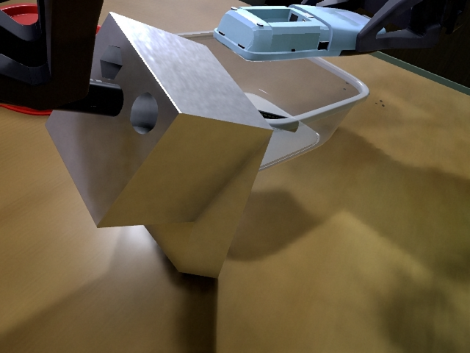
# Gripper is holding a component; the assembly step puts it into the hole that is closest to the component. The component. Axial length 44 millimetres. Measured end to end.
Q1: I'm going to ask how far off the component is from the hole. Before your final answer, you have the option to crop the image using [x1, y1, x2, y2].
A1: [70, 50, 180, 160]
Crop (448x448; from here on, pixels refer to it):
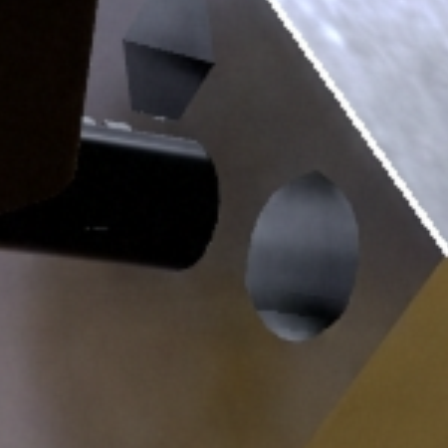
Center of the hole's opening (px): (301, 257)
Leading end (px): (201, 208)
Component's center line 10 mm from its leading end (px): (85, 192)
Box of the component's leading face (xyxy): [168, 145, 236, 271]
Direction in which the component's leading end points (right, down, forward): [0.71, 0.01, 0.71]
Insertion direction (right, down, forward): [0.62, 0.03, 0.79]
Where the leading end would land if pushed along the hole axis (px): (245, 216)

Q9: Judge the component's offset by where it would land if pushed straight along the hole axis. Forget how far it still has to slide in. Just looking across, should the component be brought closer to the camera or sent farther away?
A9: closer

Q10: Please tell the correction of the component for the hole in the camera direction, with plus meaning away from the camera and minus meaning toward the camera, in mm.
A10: -7.5 mm

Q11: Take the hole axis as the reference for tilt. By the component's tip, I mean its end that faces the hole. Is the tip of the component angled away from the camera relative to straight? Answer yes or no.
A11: no
